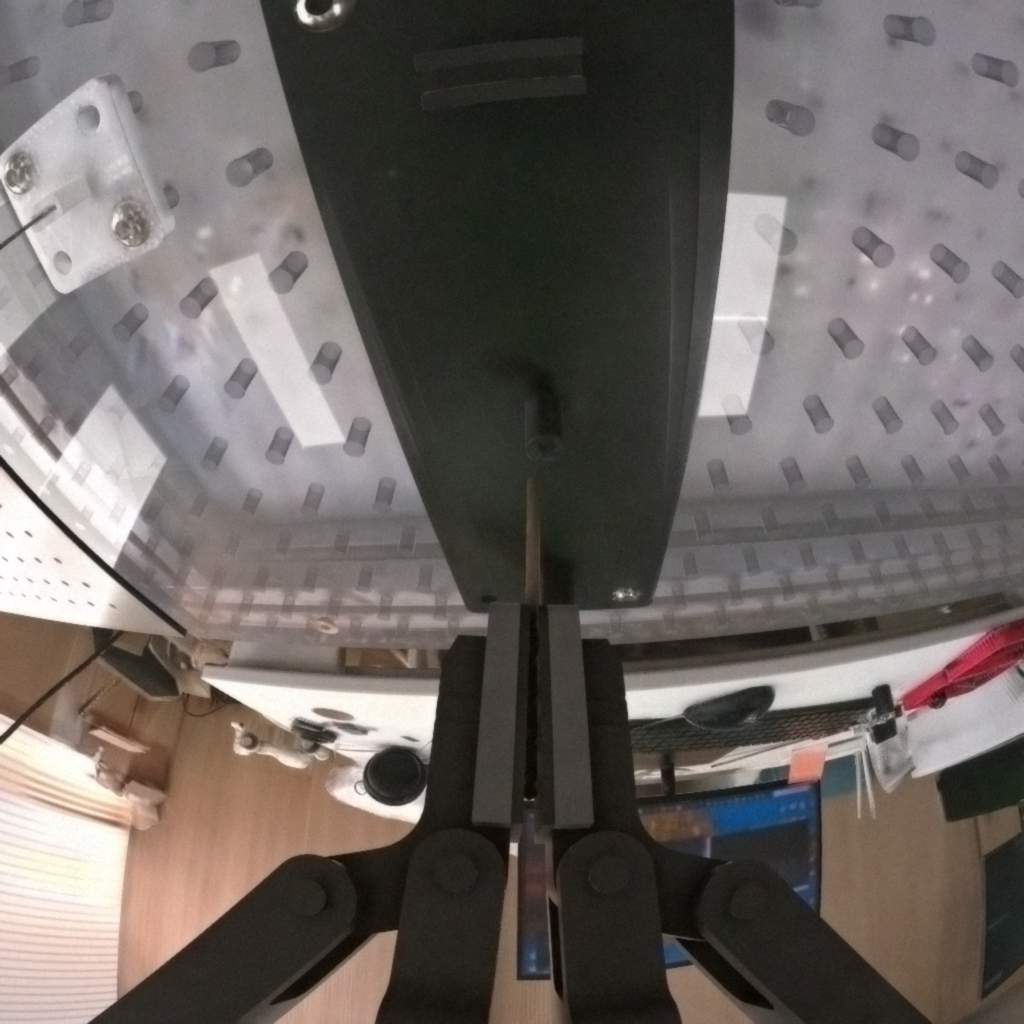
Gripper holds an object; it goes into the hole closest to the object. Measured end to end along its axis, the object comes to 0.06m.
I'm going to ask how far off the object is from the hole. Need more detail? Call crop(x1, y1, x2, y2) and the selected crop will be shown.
crop(400, 430, 600, 630)
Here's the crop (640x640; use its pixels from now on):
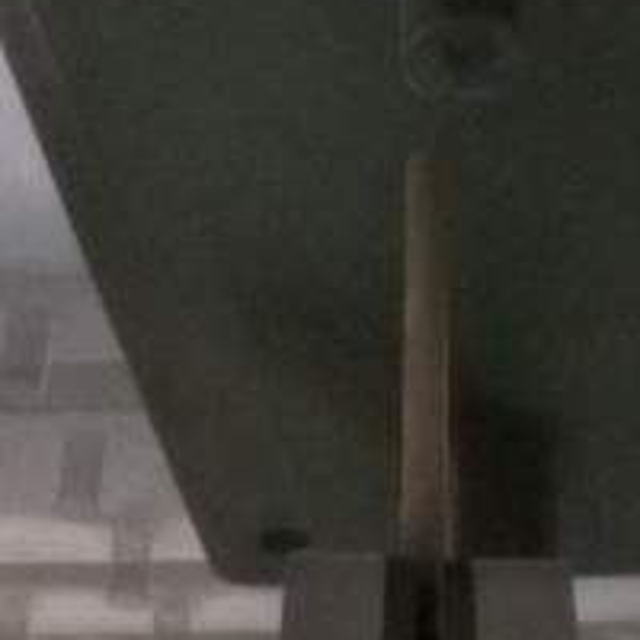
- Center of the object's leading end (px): [427, 158]
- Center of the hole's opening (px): [464, 64]
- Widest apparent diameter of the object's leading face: 40 px
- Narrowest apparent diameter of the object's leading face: 23 px
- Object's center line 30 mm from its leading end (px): [423, 615]
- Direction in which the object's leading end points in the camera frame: [0.03, -0.85, 0.53]
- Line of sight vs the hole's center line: 45°
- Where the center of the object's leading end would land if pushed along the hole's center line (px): [427, 107]
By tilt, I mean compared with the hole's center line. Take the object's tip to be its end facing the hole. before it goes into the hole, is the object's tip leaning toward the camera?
yes
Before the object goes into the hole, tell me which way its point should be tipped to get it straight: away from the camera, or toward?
Away
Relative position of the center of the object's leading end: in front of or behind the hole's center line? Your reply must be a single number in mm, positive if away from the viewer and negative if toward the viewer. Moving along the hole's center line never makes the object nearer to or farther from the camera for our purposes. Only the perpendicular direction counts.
4
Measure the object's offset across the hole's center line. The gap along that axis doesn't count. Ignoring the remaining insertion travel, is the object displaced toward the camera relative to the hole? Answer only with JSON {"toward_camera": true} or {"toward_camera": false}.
{"toward_camera": false}
